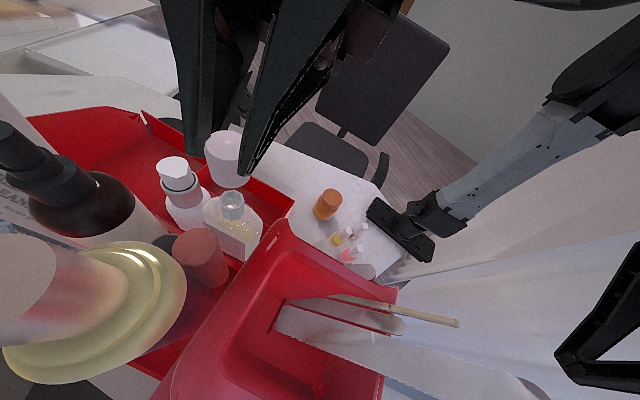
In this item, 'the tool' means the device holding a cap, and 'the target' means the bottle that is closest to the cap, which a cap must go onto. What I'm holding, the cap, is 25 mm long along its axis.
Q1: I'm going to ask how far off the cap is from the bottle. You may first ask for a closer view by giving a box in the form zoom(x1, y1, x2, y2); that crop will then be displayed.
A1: zoom(170, 110, 290, 230)
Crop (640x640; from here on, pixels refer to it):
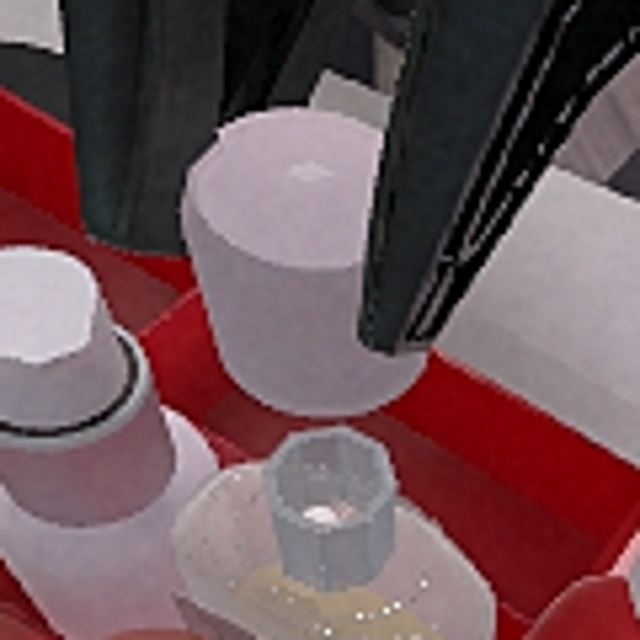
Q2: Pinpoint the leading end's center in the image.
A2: x=327, y=336
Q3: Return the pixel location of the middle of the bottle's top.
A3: x=330, y=477
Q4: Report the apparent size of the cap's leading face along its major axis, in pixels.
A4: 213 px
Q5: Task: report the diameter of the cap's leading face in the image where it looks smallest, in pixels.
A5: 157 px
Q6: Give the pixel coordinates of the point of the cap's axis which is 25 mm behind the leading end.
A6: x=308, y=168
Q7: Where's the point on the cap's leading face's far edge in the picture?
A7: x=320, y=260
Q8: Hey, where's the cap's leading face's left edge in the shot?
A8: x=216, y=338
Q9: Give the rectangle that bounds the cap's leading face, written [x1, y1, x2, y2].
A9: [216, 260, 429, 418]
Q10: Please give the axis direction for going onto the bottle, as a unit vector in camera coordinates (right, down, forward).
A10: [-0.33, 0.49, 0.81]
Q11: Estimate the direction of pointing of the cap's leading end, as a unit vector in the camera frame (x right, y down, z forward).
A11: [-0.32, 0.48, 0.82]
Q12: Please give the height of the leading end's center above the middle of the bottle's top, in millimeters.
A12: 31.3 mm
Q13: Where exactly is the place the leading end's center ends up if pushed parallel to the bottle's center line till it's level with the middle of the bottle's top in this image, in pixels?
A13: x=338, y=477
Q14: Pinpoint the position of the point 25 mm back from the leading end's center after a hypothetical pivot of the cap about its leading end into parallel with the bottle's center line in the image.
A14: x=313, y=165
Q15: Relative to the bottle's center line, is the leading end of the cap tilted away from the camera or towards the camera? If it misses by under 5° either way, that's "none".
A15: none
